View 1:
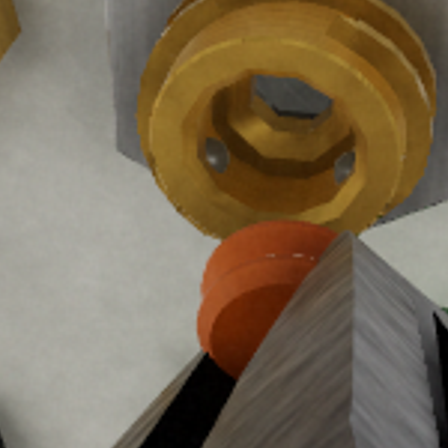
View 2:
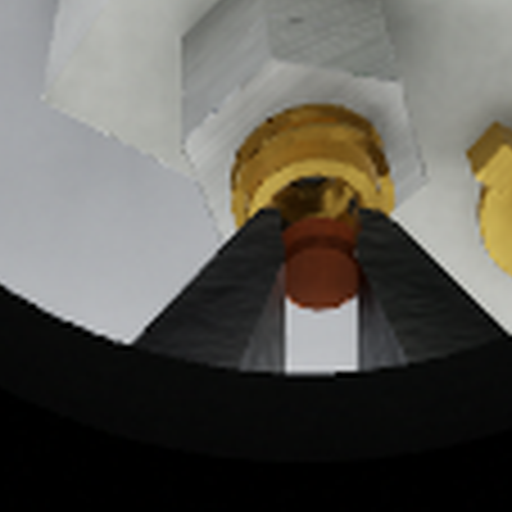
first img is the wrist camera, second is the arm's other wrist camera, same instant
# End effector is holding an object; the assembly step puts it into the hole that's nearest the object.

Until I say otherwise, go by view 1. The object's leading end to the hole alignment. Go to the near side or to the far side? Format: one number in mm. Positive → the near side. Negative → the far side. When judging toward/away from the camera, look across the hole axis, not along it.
+2
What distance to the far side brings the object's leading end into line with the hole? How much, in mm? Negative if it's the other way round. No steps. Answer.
-2
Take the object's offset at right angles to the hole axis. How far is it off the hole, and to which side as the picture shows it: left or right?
4 mm to the right
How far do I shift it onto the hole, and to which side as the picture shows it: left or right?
4 mm to the left
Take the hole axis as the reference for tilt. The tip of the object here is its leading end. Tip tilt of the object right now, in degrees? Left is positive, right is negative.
+8°
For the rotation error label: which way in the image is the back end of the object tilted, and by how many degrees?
Right, 8°
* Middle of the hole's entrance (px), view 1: (272, 153)
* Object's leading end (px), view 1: (287, 277)
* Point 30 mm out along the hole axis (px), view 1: (186, 418)
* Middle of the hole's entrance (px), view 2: (315, 216)
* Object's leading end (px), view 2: (319, 249)
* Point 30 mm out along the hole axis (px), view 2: (338, 362)
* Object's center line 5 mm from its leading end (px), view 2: (320, 270)
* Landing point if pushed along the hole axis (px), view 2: (311, 194)
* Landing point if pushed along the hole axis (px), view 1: (313, 181)
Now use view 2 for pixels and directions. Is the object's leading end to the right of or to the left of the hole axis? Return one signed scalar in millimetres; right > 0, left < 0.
0
